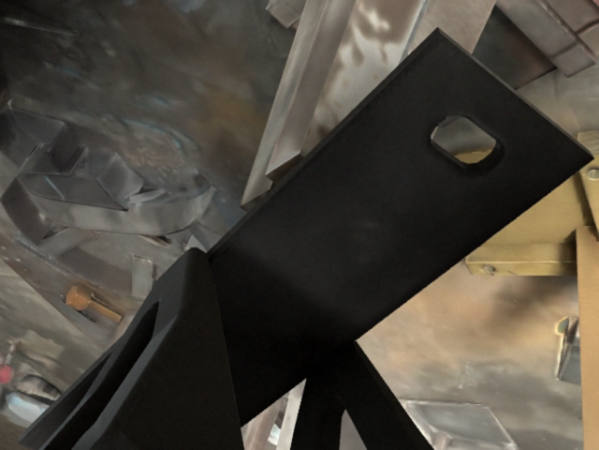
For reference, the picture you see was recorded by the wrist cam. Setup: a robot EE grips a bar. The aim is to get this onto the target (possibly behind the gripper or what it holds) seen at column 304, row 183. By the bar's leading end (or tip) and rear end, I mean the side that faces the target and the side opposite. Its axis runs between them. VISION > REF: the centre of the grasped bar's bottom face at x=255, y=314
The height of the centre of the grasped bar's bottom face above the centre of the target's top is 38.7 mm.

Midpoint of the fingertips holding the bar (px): x=262, y=309
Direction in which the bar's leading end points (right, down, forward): [-0.02, -0.63, 0.78]
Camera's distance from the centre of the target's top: 17.7 cm
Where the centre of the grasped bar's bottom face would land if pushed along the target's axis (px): x=305, y=190
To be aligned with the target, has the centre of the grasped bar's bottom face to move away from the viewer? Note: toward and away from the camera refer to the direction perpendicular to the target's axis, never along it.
No
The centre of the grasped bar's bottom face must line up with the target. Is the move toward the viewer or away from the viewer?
Toward
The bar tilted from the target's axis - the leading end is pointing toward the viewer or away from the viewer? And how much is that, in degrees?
Away, 21.1°
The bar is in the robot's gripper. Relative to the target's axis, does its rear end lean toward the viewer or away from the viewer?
Toward
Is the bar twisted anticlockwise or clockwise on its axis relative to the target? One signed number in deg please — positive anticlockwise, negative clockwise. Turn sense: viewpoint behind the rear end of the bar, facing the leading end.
-0.1
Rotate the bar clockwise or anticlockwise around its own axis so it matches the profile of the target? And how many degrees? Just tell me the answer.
Anticlockwise, 0.1°
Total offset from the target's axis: 3 mm
